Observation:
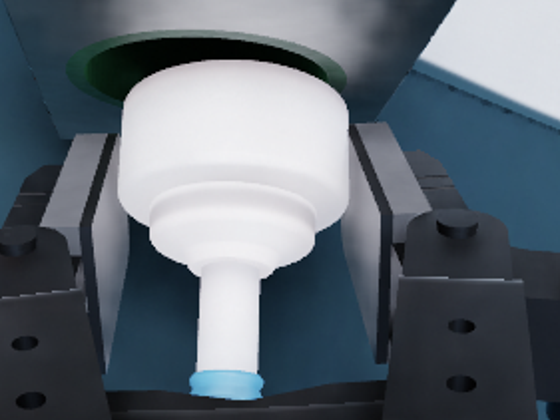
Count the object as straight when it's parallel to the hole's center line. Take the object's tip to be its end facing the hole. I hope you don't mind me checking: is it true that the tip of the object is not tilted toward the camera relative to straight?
Yes
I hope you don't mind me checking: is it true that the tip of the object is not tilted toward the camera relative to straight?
Yes
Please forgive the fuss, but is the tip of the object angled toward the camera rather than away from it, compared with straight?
No
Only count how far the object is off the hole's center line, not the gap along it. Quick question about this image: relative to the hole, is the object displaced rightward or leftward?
It's displaced rightward.
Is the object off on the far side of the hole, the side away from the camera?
Yes
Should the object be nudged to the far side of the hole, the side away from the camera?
No
